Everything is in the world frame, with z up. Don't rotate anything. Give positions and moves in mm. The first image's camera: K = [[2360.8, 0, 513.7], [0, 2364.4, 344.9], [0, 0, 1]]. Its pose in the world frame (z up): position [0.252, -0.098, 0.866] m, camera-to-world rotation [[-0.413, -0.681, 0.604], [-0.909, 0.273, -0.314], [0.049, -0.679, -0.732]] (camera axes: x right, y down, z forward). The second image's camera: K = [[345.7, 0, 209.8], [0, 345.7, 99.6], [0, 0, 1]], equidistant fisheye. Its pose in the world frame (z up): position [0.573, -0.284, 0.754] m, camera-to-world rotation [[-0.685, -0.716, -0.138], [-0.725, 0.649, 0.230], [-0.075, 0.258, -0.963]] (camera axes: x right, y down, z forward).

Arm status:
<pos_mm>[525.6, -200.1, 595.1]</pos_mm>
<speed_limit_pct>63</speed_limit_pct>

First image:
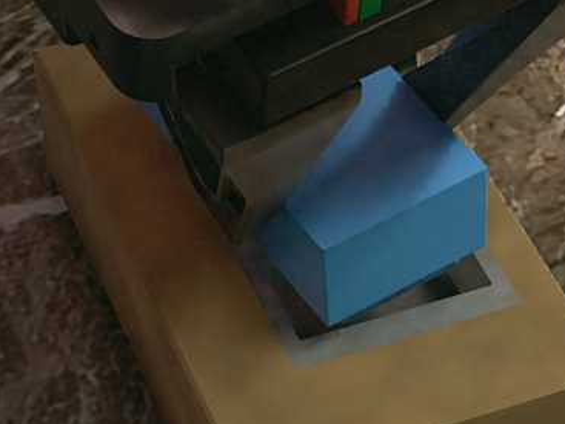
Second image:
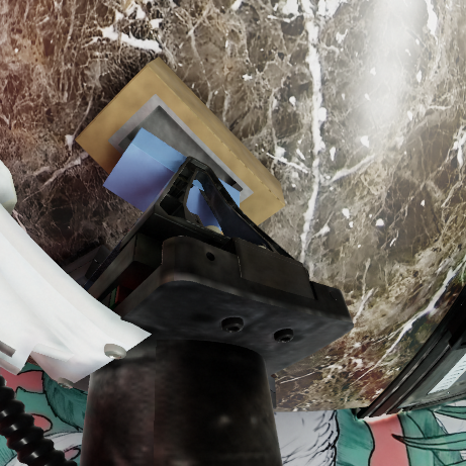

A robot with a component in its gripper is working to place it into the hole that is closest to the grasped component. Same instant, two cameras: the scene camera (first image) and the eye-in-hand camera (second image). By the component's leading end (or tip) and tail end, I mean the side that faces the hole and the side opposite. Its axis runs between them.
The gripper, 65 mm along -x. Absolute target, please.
[460.6, -200.1, 595.1]
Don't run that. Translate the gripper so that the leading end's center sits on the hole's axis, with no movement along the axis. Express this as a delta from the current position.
[2.0, -3.9, 0.0]
